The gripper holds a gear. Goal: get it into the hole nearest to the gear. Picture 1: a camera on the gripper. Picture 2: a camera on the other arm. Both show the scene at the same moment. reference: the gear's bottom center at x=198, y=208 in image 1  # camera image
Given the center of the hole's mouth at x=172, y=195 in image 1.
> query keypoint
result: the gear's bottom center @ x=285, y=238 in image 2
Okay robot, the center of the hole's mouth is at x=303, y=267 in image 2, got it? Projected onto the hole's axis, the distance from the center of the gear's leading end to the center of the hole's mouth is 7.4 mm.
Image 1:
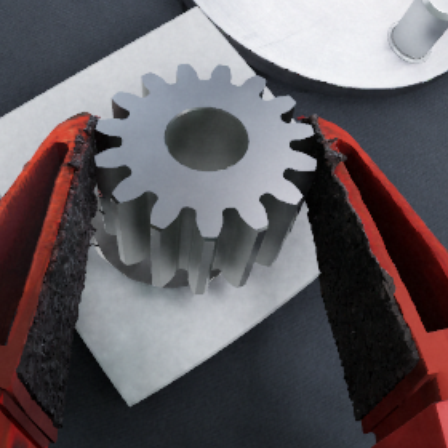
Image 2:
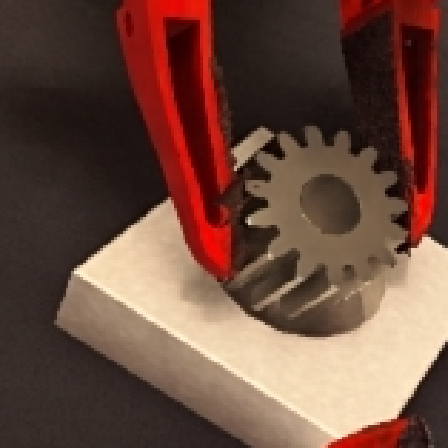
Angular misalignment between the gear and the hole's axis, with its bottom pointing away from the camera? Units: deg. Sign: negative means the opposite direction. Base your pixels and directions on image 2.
+15
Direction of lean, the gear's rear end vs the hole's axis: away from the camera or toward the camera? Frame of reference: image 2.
Toward
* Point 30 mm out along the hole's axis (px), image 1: x=175, y=160
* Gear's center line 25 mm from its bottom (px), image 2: x=331, y=204
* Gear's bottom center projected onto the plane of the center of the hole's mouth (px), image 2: x=276, y=256
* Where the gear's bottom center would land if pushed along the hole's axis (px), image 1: x=195, y=214
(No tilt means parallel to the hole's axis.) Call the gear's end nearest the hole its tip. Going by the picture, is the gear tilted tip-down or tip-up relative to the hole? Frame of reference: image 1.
tip-down
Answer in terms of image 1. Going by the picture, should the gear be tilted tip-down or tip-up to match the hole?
tip-up
